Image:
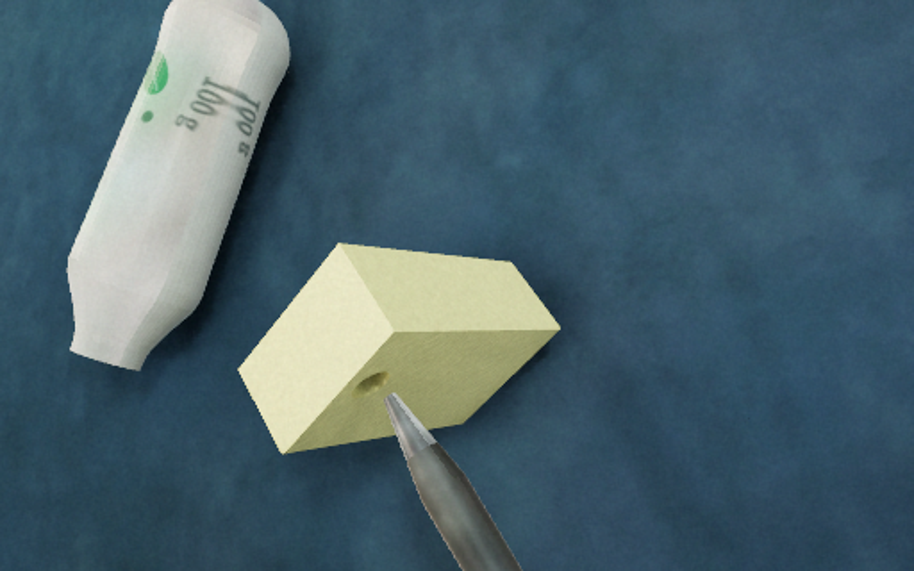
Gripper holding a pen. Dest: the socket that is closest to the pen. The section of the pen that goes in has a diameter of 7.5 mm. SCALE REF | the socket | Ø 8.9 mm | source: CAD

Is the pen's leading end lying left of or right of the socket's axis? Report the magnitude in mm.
2.0 mm right

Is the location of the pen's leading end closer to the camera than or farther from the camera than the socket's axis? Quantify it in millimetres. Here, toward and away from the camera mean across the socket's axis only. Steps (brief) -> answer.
Leading end at [389, 396], socket at [370, 385]
Gap along the axis ≈ 5.6 mm
Pushed straight in, it lands at [375, 374]
Its miss has a component of 6.5 px closer to the camera
Scale that way ≈ 1.88 px/mm
Offset = 6.5 / 1.88 = 3.5 mm
So: 3.5 mm closer

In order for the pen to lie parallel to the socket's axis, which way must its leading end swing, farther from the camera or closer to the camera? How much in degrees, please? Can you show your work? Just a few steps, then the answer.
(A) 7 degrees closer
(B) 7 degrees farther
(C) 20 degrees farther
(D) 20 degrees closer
If it were straight, the pen would be seen about 69° from end-on
It's seen about 76° from end-on
Its back end leans 76 - 69 = 7° farther from the camera, so its leading end points closer to the camera
So: B

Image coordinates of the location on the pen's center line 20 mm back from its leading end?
[441, 484]

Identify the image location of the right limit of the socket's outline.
[389, 373]

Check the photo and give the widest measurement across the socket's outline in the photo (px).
44

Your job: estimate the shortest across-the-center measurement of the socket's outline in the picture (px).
17

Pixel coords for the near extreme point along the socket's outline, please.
[366, 378]

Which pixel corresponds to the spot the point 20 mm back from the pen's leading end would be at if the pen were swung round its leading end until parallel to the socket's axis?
[440, 481]
